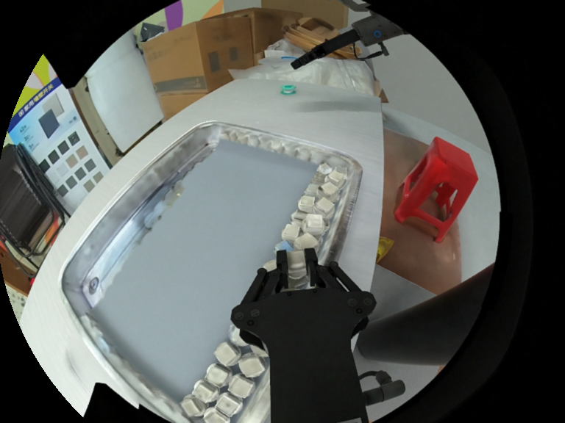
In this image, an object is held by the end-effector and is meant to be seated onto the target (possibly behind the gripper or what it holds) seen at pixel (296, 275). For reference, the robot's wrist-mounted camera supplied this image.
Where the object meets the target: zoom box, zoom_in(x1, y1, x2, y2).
zoom_in(240, 220, 340, 320)
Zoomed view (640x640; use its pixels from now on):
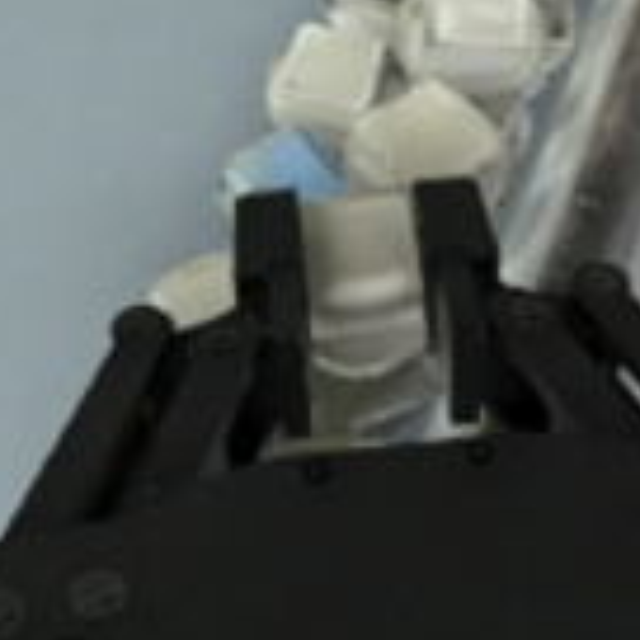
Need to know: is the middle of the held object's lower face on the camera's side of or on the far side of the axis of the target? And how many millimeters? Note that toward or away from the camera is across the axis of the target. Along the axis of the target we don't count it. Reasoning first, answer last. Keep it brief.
Bottom at [356, 321], target at [362, 356]
Gap along the axis ≈ 10.2 mm
Pushed straight on, it lands at [353, 342]
Its miss has a component of 13.0 px away from the camera
Scale that way ≈ 5.68 px/mm
Offset = 13.0 / 5.68 = 2.3 mm
Answer: Far side, 2.3 mm
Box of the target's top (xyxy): [280, 281, 445, 434]
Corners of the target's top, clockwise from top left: [280, 322], [397, 281], [445, 390], [325, 434]
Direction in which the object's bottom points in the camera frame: [0.04, 0.62, 0.78]
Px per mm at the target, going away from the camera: 5.7
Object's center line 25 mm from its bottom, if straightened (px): [362, 260]
